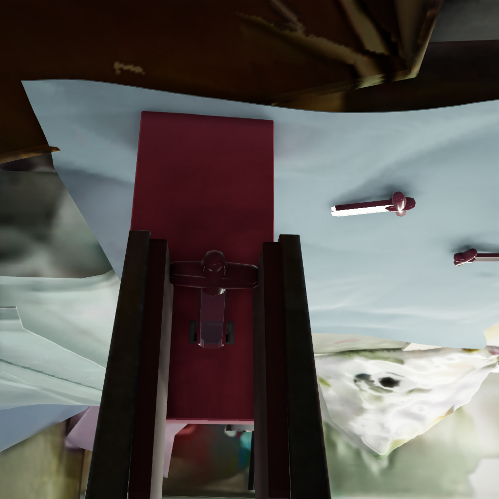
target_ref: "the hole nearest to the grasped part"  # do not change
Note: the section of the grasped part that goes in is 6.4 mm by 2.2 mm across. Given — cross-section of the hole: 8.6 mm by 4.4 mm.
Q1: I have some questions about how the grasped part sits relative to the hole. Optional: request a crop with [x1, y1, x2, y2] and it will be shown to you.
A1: [150, 250, 290, 390]
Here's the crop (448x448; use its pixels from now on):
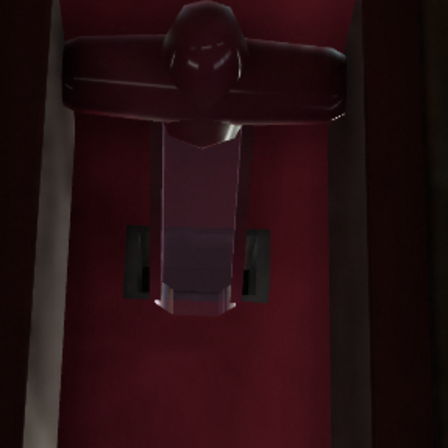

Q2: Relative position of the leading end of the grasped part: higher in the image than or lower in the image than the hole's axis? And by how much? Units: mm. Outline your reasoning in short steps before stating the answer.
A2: Leading end at (195,303), hole at (197,263)
Gap along the axis ≈ 1.7 mm
Pushed straight in, it lands at (195,307)
Its miss has a component of 43.8 px down in the image
Scale that way ≈ 13.79 px/mm
Offset = 43.8 / 13.79 = 3.2 mm
Answer: Lower, 3.2 mm

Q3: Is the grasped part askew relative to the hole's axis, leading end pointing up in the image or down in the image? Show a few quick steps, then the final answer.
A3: Leading end at (195,303)
30 mm back along its center line: (206,31)
If it were straight, that would be at (203,209)
The difference has a component of 187.7 px up in the image
At about 17.14 px/mm, that's 187.7 / 17.14 = 11.0 mm
Its back end leans asin(11.0 / 30) = 22° that way, so its leading end points down in the image
Answer: Down

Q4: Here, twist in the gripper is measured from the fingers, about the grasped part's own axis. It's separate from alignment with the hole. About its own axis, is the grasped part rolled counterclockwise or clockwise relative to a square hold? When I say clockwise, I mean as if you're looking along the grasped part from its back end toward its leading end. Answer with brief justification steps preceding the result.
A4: Across its leading end, its midline runs from (156,301) to (235,304)
Square in the fingers, that would run from (156,302) to (235,303)
So it's rolled about 2° clockwise
Answer: Clockwise

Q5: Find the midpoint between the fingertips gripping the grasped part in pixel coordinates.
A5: (205,52)

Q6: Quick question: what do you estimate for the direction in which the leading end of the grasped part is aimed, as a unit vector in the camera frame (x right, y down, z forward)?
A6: [-0.07, 0.66, 0.75]
